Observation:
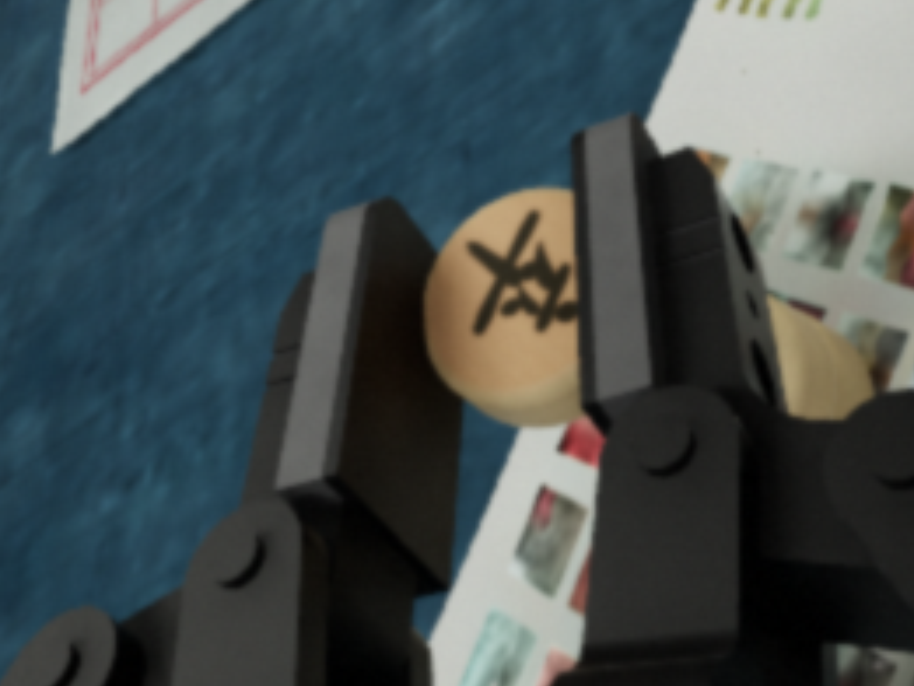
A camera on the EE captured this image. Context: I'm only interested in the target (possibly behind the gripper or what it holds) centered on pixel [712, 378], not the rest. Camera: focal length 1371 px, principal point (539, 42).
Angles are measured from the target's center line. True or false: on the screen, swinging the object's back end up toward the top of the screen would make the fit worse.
True
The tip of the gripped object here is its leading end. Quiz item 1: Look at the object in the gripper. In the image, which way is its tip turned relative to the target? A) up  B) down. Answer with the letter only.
B
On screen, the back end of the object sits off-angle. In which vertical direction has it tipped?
Up
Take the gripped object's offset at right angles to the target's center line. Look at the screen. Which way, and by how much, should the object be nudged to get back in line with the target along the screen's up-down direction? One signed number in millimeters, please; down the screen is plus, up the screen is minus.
-1.8 mm
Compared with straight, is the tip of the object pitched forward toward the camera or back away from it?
The tip is pitched back away from the camera.
